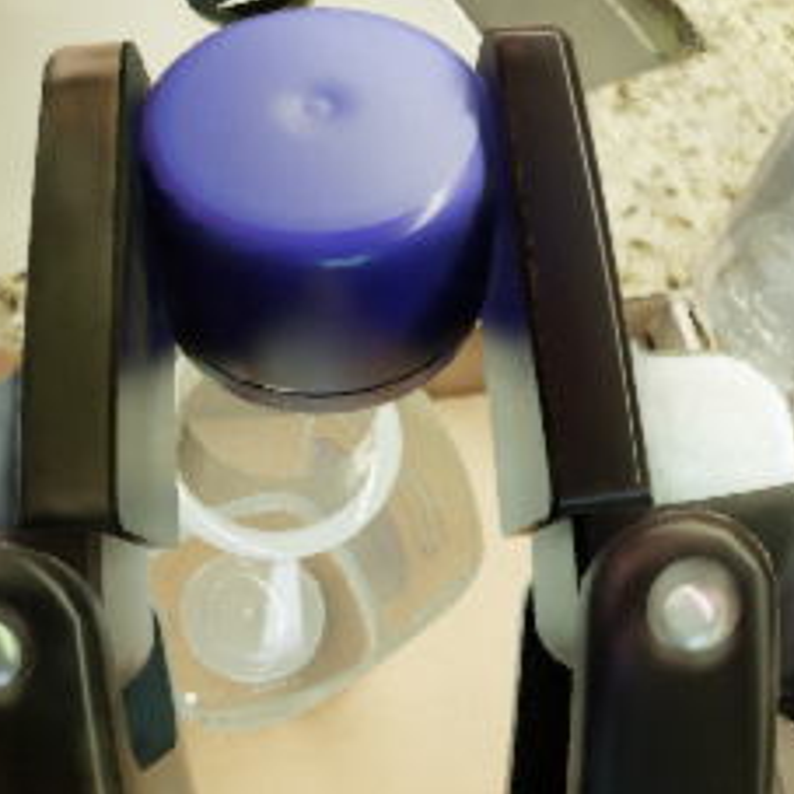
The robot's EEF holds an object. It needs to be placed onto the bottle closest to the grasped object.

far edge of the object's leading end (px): (337, 164)
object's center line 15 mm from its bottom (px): (318, 168)
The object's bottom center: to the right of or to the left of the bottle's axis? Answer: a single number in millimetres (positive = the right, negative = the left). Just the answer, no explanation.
+2.8
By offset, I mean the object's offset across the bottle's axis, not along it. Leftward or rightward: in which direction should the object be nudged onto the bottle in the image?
Leftward
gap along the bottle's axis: 24.3 mm
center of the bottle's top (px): (280, 382)
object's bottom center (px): (322, 280)
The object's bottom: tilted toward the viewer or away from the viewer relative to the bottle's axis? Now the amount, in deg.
6.6° toward
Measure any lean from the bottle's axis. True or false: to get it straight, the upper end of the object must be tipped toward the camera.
True
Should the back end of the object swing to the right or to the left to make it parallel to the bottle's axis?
right
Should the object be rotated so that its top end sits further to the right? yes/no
yes
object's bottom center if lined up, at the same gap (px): (291, 278)
